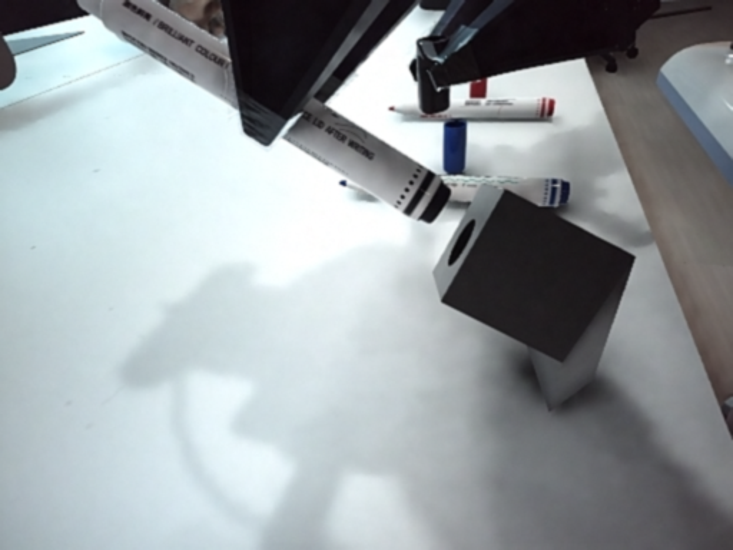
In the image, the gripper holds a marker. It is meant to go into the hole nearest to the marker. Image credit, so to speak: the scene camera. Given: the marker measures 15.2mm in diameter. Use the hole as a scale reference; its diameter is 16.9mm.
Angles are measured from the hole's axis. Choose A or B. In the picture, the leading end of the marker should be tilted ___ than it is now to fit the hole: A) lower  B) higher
B
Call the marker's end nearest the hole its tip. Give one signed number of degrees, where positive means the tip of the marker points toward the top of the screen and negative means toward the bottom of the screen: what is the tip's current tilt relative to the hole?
-5
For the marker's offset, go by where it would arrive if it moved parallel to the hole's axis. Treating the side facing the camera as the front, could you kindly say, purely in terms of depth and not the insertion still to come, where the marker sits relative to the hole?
In front of it
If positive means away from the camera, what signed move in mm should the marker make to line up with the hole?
+5.9 mm
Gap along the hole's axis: 11.8 mm
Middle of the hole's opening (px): (461, 242)
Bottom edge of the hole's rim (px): (448, 265)
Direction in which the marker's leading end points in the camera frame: [0.85, 0.52, 0.05]
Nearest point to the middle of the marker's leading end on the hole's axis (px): (428, 226)
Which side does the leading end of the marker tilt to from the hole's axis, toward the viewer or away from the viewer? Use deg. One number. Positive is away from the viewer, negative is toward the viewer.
-1
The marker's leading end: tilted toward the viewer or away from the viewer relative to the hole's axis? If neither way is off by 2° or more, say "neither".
neither
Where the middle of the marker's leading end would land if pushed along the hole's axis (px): (475, 225)
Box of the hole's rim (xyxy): [448, 219, 475, 266]
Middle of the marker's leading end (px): (441, 207)
